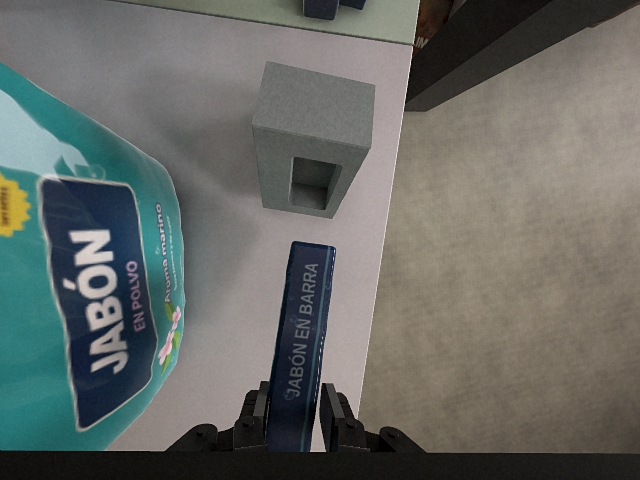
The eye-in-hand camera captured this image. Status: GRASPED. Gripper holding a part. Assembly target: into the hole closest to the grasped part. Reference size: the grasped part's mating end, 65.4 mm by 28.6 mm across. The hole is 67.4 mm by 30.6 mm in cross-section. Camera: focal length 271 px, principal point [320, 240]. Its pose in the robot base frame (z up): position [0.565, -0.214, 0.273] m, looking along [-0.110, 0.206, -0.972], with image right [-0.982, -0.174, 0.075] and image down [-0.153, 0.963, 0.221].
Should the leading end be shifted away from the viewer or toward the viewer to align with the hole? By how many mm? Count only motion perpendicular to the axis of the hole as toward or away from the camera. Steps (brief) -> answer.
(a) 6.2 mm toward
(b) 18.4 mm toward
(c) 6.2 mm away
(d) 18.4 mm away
Leading end at [310, 247], hole at [311, 188]
Gap along the axis ≈ 37.1 mm
Pushed straight in, it lands at [316, 200]
Its miss has a component of 11.6 px away from the viewer
Scale that way ≈ 0.63 px/mm
Offset = 11.6 / 0.63 = 18.4 mm
Answer: b

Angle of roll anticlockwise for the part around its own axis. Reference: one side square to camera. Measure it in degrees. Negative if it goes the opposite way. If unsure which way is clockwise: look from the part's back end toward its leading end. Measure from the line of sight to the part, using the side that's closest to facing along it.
-4

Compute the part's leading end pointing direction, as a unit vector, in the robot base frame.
[0.00, -0.94, -0.35]

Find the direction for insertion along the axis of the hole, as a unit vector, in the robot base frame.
[0.00, -0.87, -0.49]

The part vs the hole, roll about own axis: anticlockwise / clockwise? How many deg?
0 deg

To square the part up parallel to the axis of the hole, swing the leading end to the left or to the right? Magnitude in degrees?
1 deg left

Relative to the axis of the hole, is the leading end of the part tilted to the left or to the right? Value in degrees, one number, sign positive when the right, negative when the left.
1

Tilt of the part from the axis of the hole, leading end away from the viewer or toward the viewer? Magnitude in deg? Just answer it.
9 deg toward

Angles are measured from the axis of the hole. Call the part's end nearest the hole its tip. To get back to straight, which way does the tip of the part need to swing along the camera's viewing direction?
Away from the camera

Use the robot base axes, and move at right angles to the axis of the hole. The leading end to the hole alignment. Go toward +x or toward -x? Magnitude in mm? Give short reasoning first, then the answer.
Move to the right ≈ -4.8 mm, along [-1.00, -0.03, 0.06]
Move away from the viewer ≈ -18.3 mm, along [-0.07, 0.49, -0.87]
x: -4.8 × -1.0 + -18.3 × -0.07 = 6.1 mm
Answer: 6.1 mm +x

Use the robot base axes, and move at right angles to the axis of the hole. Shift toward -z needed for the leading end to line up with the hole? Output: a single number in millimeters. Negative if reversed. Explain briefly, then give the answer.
Move to the right ≈ -4.8 mm, along [-1.00, -0.03, 0.06]
Move away from the viewer ≈ -18.3 mm, along [-0.07, 0.49, -0.87]
z: -4.8 × 0.06 + -18.3 × -0.87 = 15.6 mm
Answer: -15.6
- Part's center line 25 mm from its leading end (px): [305, 282]
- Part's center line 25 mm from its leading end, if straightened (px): [305, 282]
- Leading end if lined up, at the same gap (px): [304, 239]
